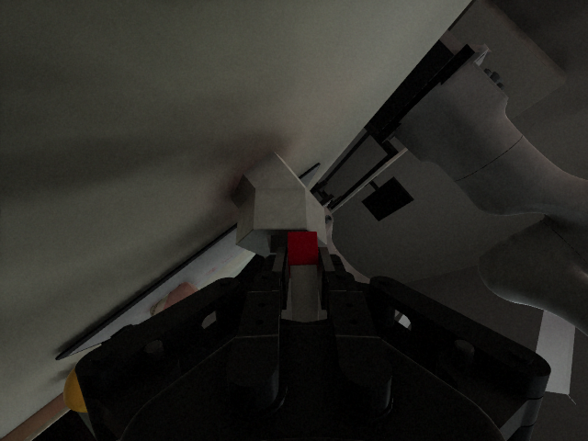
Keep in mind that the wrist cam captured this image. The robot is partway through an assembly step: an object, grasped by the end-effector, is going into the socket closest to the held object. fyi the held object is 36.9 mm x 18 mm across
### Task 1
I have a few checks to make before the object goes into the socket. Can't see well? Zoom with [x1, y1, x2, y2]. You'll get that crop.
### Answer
[200, 200, 380, 380]
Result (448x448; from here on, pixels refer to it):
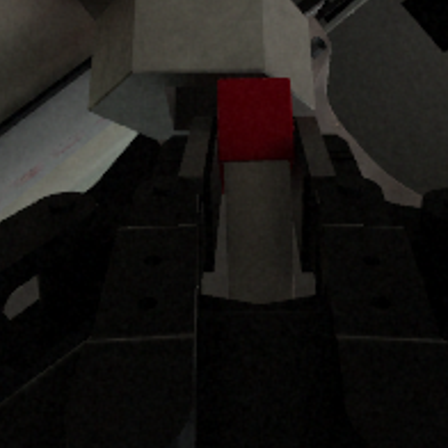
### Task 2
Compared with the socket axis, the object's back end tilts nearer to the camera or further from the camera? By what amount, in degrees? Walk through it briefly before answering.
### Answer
If it were straight, the object would be seen about 70° from end-on
It's seen about 69° from end-on
Its back end leans 70 - 69 = 1° nearer to the camera, so its leading end points further from the camera
=> 1° nearer
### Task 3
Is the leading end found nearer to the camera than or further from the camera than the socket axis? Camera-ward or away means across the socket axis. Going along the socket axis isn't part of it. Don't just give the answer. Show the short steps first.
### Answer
Leading end at (252, 104), socket at (201, 110)
Gap along the axis ≈ 2.9 mm
Pushed straight in, it lands at (251, 93)
Its miss has a component of 16.3 px nearer to the camera
Scale that way ≈ 1.23 px/mm
Offset = 16.3 / 1.23 = 13.3 mm
=> Nearer
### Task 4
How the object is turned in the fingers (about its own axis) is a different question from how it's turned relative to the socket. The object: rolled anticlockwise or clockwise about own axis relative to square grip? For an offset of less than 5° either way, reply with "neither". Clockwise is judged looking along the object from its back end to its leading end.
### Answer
neither
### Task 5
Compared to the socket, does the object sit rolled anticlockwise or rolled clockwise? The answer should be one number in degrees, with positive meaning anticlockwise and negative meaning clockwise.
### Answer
1
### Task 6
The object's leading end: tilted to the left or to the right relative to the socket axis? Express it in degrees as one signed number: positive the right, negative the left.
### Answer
0
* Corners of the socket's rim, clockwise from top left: (163, 87), (235, 86), (233, 130), (173, 130)
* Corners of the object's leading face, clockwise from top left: (216, 78), (290, 76), (281, 125), (221, 126)
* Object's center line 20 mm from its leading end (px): (254, 176)
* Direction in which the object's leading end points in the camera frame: [-0.02, -0.90, 0.43]
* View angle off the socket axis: 70°
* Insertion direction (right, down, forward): [-0.02, -0.90, 0.43]
